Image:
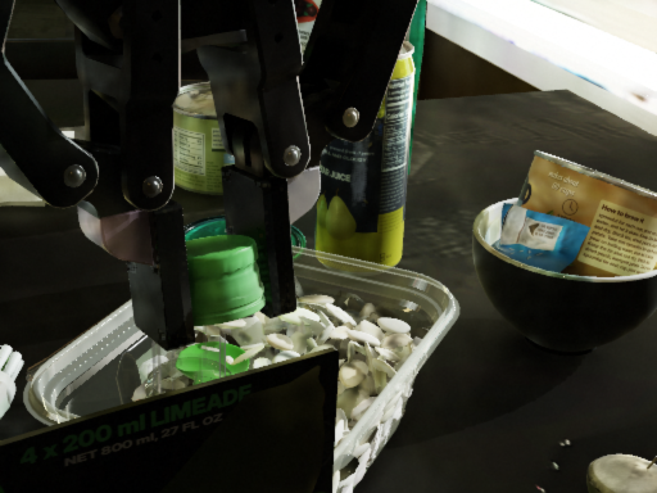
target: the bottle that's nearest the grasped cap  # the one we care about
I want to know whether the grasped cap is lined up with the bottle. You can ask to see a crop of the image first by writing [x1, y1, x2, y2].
[80, 230, 310, 460]
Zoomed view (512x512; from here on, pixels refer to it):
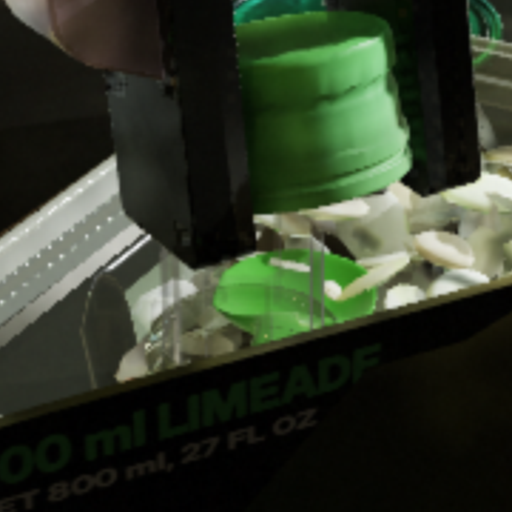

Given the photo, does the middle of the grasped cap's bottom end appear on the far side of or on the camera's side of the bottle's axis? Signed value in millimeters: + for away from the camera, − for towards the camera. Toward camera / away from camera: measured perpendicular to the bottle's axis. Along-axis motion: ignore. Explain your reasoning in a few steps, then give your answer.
Lower end at [306, 181], bottle at [243, 241]
Gap along the axis ≈ 9.4 mm
Pushed straight on, it lands at [306, 251]
Its miss has a component of 11.5 px towards the camera
Scale that way ≈ 4.2 px/mm
Offset = 11.5 / 4.2 = 2.7 mm
Final answer: -2.7

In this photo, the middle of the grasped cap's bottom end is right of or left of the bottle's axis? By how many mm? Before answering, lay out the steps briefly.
Lower end at [306, 181], bottle at [243, 241]
Gap along the axis ≈ 9.4 mm
Pushed straight on, it lands at [306, 251]
Its miss has a component of 63.6 px right
Scale that way ≈ 8.45 px/mm
Offset = 63.6 / 8.45 = 7.5 mm
Final answer: 7.5 mm right

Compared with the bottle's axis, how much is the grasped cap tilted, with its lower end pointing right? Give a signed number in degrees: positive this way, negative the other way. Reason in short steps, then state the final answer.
Lower end at [306, 181]
10 mm back along its center line: [292, 98]
If it were straight, that would be at [305, 104]
The difference has a component of 13.0 px left
At about 8.67 px/mm, that's 13.0 / 8.67 = 1.5 mm
Its upper end leans asin(1.5 / 10) = 9° that way, so its lower end points right
Final answer: 9

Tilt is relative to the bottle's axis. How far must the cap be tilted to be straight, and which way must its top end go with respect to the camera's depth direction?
13 degrees, top end toward the camera

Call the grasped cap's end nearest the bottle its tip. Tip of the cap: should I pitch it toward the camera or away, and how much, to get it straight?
Away, 13°

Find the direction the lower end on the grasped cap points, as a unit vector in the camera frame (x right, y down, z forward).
[0.14, 0.96, 0.22]

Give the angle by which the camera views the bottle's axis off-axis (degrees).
60

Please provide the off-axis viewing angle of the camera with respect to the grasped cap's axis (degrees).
75
